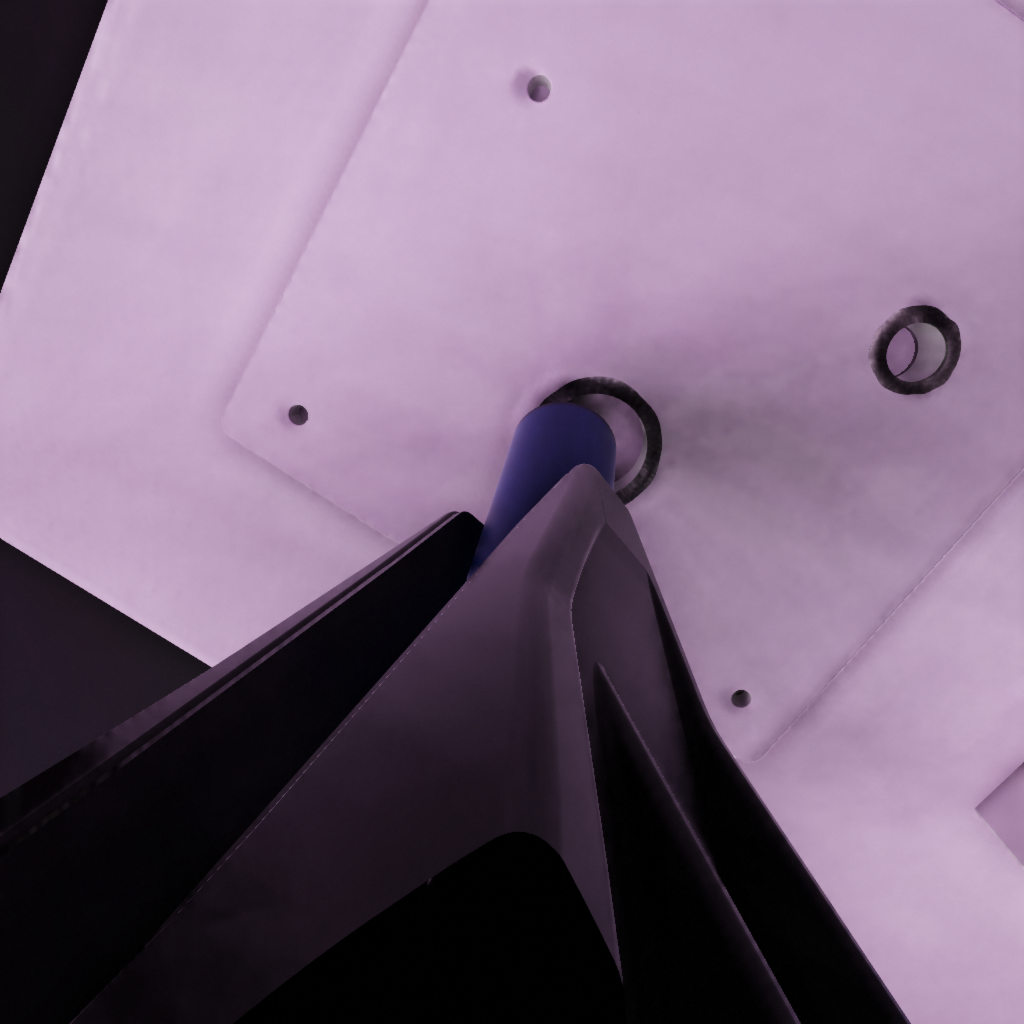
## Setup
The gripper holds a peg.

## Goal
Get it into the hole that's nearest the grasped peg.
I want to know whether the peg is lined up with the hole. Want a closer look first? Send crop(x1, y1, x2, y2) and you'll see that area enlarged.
crop(400, 260, 650, 510)
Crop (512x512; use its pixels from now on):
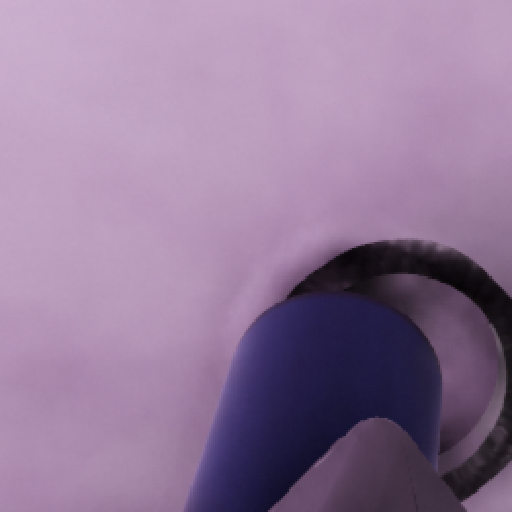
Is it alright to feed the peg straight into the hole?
No. Swing the peg's tail end 4 degrees right and 21 degrees up in the image, pivoting on its leading end. Shift the peg 4.7 mm right and 1.0 mm down in the image. Then slide it straight in.
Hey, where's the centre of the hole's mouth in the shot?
[398, 382]
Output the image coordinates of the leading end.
[335, 383]
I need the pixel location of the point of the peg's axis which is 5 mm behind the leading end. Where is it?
[329, 419]
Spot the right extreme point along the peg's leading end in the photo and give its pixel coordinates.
[443, 389]
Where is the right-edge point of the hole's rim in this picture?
[507, 384]
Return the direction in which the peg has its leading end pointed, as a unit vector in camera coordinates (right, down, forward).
[0.16, -0.58, 0.80]
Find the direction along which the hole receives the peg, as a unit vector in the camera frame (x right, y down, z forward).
[0.10, -0.26, 0.96]
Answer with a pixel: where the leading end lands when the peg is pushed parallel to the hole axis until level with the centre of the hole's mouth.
[337, 368]
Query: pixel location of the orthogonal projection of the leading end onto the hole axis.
[400, 398]
